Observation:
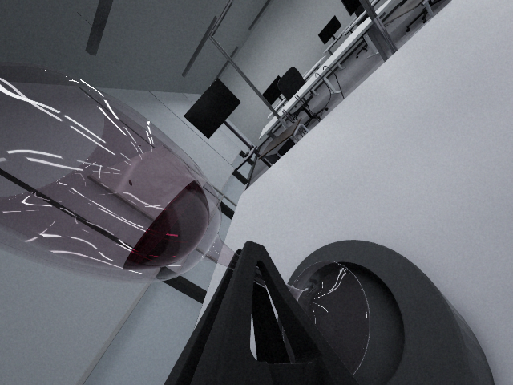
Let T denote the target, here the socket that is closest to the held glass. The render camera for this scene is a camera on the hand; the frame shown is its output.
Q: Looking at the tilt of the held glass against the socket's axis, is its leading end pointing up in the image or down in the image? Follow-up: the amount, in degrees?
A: Up, 4°

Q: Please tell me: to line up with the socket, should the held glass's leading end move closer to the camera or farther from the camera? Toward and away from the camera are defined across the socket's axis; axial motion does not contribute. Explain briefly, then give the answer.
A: Leading end at (319, 311), socket at (337, 312)
Gap along the axis ≈ 7.4 mm
Pushed straight in, it lands at (325, 316)
Its miss has a component of 10.0 px farther from the camera
Scale that way ≈ 1.43 px/mm
Offset = 10.0 / 1.43 = 7.0 mm
So: Closer

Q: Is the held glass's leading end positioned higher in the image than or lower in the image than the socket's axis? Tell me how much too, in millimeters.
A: Lower, 7.1 mm

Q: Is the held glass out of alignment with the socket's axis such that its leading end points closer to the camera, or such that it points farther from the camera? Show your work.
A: If it were straight, the held glass would be seen about 39° from end-on
It's seen about 45° from end-on
Its rear end leans 45 - 39 = 6° farther from the camera, so its leading end points closer to the camera
So: Closer

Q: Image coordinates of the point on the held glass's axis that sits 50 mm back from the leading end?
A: (264, 278)

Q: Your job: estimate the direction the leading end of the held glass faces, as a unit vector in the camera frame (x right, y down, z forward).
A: [0.80, 0.57, 0.20]

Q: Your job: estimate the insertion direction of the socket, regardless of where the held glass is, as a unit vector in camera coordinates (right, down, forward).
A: [0.72, 0.64, 0.28]

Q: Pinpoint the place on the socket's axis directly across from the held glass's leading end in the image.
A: (331, 307)

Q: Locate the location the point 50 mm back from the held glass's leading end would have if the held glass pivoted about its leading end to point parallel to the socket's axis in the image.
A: (270, 276)
